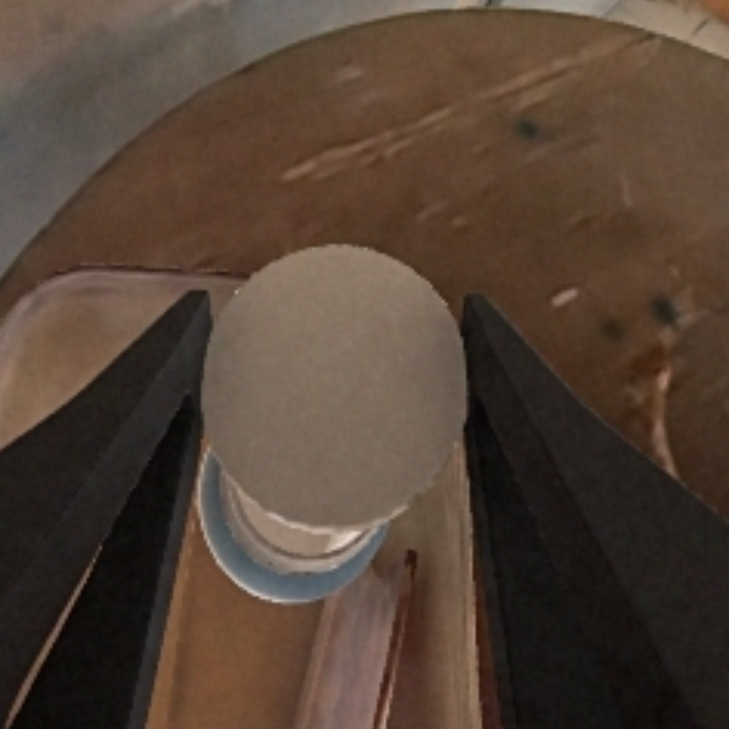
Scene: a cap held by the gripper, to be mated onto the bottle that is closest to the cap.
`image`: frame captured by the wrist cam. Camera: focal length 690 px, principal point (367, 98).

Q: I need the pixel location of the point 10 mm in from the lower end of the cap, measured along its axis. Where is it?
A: (335, 376)
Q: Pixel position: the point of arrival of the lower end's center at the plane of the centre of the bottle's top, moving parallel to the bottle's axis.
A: (314, 427)
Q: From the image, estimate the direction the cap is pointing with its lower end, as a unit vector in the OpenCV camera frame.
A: [-0.03, 0.57, 0.82]
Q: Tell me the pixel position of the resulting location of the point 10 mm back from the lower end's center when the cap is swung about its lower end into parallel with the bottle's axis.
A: (343, 376)
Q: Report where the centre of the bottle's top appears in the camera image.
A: (313, 463)
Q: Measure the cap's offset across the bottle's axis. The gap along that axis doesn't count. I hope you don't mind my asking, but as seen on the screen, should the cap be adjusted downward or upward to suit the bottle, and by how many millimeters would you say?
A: Downward, 6.6 mm
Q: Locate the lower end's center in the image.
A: (336, 390)
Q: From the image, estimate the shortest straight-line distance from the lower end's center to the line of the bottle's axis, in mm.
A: 6.7
